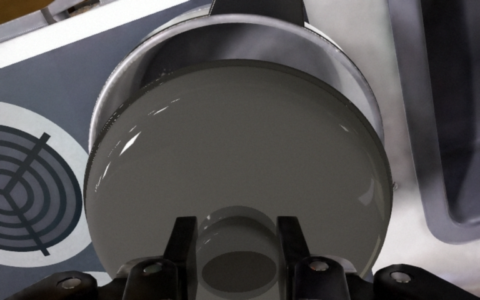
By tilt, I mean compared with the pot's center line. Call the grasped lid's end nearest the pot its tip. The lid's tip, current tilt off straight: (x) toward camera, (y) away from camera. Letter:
y

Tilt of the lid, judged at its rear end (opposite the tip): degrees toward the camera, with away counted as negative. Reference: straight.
3°

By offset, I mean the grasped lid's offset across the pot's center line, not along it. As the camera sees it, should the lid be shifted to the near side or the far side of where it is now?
the near side

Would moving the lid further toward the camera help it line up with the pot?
Yes

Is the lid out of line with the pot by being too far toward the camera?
No
